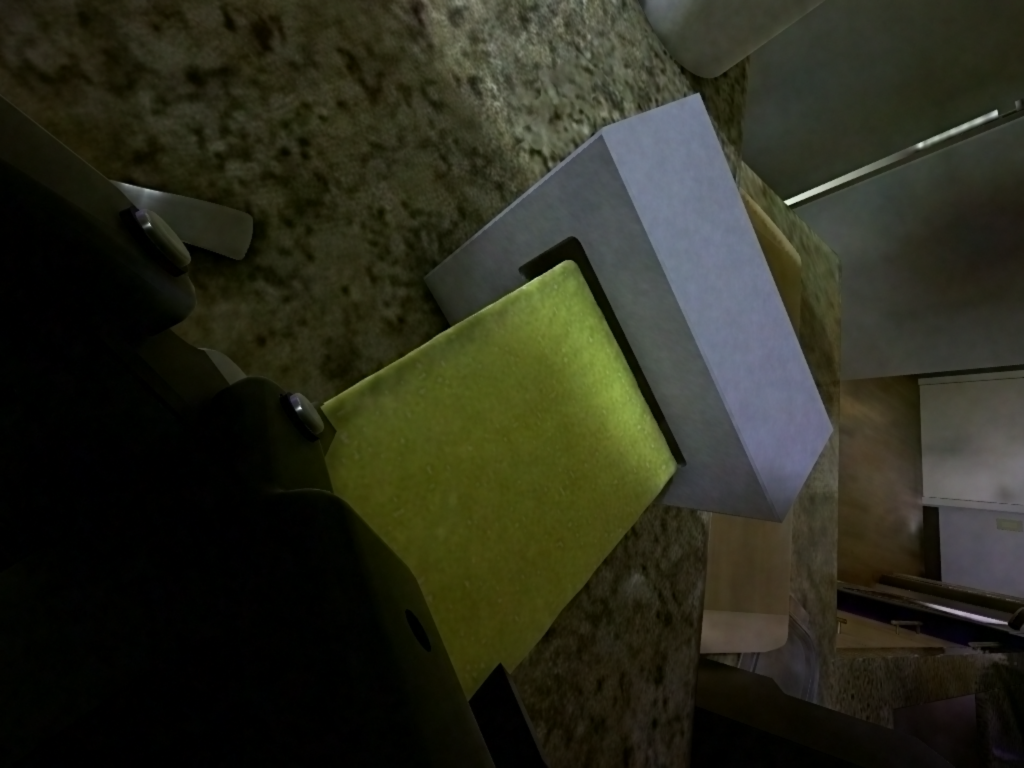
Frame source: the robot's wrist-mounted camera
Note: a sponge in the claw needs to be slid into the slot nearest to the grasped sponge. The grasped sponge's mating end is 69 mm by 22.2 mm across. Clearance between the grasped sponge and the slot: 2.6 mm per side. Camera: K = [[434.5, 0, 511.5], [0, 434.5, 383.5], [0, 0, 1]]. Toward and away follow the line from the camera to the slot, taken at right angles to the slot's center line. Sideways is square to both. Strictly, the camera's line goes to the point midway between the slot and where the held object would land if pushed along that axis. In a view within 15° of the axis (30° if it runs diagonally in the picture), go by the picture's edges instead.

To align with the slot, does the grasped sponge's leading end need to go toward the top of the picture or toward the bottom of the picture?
up

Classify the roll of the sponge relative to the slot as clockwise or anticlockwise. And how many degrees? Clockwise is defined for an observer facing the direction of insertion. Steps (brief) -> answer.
Across its leading end, its midline runs from x=551, y=269 to x=654, y=463
Matched to the slot, that would run from x=552, y=268 to x=652, y=463
So it's rolled about 1° anticlockwise
Answer: anticlockwise, 1°
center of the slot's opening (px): x=601, y=365
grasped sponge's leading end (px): x=605, y=371
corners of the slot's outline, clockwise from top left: x=516, y=268, x=575, y=232, x=690, y=468, x=620, y=464
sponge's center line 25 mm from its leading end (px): x=551, y=418
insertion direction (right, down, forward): [0.69, -0.51, 0.51]
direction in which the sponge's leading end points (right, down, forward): [0.69, -0.52, 0.51]
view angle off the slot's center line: 49°

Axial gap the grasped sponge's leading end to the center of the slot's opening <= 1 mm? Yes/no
yes
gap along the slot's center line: 0.3 mm
